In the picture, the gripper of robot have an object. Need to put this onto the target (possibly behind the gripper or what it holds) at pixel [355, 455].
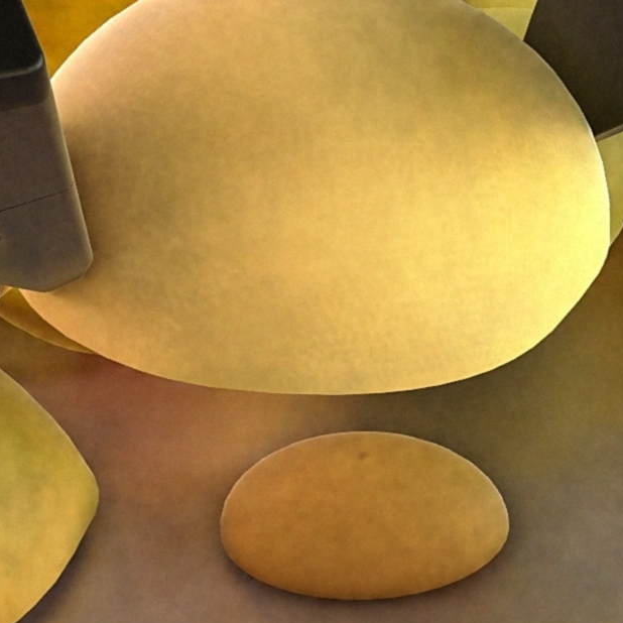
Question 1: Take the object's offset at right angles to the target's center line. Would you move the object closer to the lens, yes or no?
Yes
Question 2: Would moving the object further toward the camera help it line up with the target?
Yes
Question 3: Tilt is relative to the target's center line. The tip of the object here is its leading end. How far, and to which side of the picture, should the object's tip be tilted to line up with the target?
4.0° to the right
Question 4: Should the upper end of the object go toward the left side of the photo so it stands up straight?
Yes
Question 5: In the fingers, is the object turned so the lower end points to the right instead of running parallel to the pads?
yes
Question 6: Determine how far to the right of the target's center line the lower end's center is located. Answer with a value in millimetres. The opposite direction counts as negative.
0
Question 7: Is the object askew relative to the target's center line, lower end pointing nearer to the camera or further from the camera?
further
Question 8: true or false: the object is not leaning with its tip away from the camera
false
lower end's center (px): (315, 224)
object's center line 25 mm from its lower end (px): (300, 19)
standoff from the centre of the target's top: 34 mm
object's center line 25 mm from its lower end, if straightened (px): (282, 10)
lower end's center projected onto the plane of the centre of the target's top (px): (349, 441)
